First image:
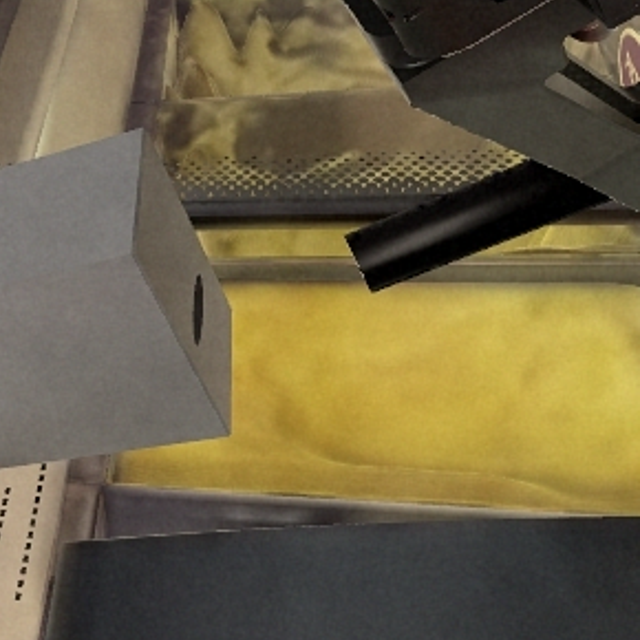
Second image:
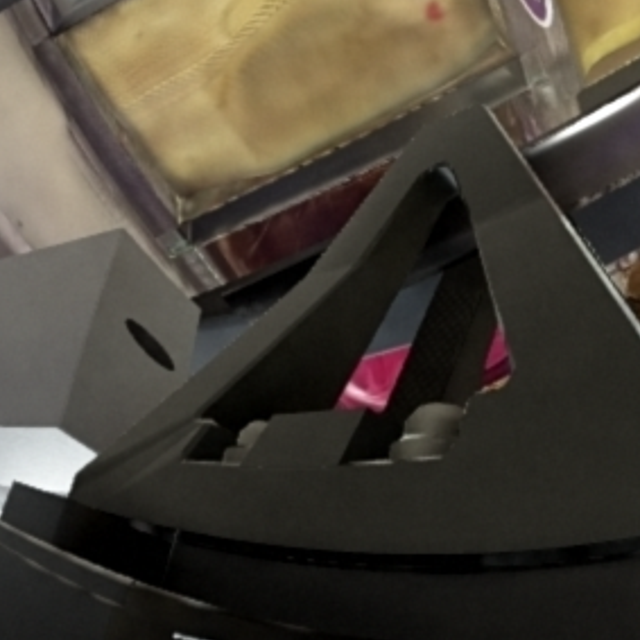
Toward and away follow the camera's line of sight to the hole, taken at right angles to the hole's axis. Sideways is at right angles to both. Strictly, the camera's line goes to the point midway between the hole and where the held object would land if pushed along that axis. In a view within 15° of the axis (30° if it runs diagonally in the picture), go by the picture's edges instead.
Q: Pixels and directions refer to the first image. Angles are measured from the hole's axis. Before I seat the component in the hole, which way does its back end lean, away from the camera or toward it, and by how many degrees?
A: Away from the camera, by 8 degrees.
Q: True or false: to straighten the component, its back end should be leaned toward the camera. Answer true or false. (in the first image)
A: true
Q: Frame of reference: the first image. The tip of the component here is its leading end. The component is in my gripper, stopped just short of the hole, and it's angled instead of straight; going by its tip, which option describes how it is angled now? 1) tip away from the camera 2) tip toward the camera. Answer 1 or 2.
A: 2
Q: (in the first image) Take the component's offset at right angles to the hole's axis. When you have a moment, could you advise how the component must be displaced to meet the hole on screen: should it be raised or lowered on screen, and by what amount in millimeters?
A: Lowered, 2.4 mm
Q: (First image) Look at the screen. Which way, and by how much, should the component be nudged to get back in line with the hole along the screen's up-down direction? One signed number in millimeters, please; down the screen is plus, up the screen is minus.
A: +2.4 mm
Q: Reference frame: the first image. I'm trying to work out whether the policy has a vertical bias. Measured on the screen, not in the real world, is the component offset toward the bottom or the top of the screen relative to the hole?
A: Top
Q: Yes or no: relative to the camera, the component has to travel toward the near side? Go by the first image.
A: Yes
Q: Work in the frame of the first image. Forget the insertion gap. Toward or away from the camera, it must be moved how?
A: Toward the camera
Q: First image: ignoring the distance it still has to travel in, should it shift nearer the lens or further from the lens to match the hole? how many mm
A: nearer the lens, 2.5 mm
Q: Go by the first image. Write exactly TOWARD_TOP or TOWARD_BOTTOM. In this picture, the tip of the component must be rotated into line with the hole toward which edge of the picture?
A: TOWARD_TOP
